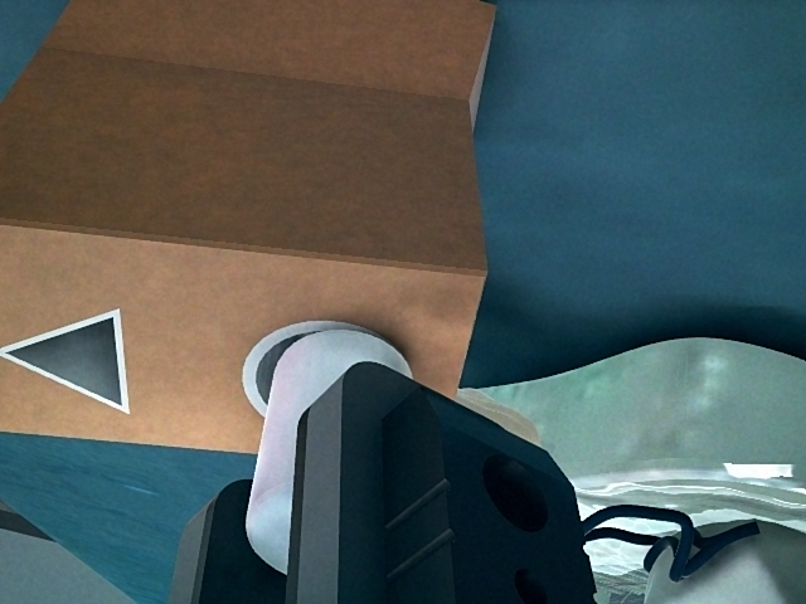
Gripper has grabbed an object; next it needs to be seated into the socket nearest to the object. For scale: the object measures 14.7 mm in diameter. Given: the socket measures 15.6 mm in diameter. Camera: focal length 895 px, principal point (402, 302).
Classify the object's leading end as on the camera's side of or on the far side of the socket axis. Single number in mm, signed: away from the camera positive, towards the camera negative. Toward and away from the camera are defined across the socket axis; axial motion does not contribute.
-2.2
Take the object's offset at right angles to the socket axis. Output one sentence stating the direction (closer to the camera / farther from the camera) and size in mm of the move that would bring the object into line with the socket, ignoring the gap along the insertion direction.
Move it 2.2 mm farther from the camera.
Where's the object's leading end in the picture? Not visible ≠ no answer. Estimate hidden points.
(344, 375)
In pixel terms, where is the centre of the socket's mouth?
(327, 383)
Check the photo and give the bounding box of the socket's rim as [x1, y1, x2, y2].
[256, 331, 399, 431]
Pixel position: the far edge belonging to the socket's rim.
(324, 430)
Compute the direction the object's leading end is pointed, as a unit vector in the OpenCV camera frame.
[0.03, -0.65, 0.76]
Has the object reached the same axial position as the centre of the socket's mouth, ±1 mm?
Yes
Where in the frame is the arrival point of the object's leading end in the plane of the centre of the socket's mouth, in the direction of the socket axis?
(344, 370)
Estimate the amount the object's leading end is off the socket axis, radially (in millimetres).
2.8 mm
